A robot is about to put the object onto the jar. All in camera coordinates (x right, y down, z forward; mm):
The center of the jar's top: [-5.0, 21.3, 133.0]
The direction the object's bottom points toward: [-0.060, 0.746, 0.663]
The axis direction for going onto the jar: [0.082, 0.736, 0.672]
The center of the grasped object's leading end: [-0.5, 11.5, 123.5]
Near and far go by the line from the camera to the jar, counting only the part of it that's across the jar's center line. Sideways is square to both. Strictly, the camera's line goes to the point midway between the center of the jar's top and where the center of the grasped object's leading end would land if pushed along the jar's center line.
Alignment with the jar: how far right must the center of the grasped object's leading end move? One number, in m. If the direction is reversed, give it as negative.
-0.0055

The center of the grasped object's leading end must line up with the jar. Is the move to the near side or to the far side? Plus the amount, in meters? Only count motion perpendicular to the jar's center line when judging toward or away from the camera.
Far side, 0.0011 m

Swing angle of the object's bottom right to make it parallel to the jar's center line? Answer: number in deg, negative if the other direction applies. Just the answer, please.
8
